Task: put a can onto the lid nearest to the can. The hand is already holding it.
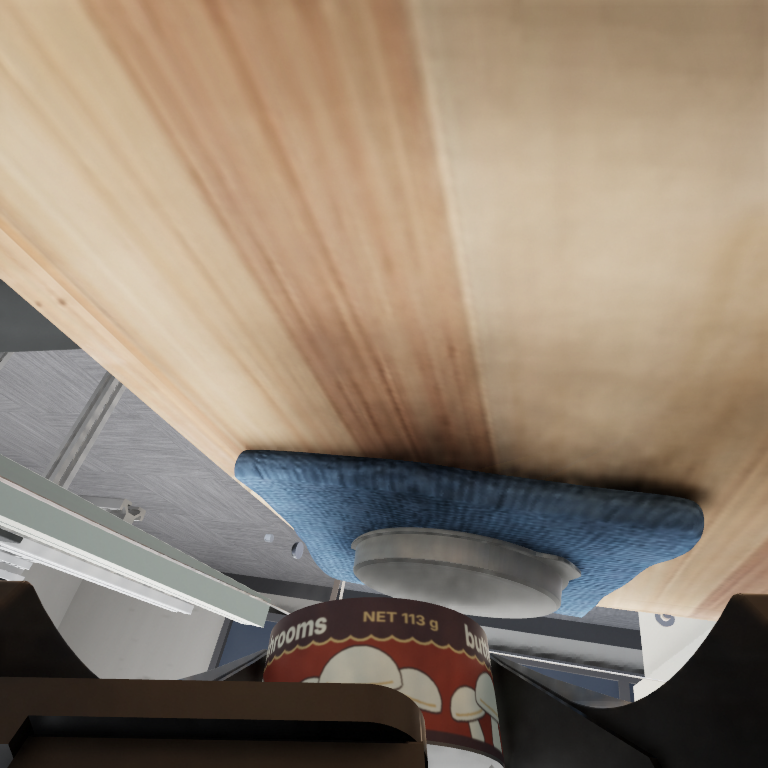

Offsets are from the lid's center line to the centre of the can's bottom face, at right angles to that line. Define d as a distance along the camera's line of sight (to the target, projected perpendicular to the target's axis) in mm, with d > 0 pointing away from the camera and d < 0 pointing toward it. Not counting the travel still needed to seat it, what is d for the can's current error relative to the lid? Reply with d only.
7.0
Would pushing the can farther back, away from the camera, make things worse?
Yes
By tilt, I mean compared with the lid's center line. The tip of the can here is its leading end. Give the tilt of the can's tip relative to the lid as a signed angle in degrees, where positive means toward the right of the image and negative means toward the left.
-10°
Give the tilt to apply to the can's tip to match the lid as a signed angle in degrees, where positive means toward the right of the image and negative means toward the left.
+10°
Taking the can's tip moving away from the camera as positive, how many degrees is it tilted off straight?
14°
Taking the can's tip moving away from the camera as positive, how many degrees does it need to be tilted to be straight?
-14°
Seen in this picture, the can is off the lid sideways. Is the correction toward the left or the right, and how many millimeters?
Toward the right, 19.9 mm
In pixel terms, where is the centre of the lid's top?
(452, 593)
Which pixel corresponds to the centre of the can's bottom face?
(378, 645)
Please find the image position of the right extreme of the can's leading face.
(486, 647)
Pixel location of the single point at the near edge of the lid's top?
(462, 567)
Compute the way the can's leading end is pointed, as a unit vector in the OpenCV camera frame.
[0.01, -0.66, 0.75]
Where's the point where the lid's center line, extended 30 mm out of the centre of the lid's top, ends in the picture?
(440, 710)
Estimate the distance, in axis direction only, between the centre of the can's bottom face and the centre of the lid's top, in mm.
17.2
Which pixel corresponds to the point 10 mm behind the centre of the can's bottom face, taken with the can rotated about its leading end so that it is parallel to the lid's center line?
(372, 684)
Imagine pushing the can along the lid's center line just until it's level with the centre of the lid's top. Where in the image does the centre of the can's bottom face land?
(388, 586)
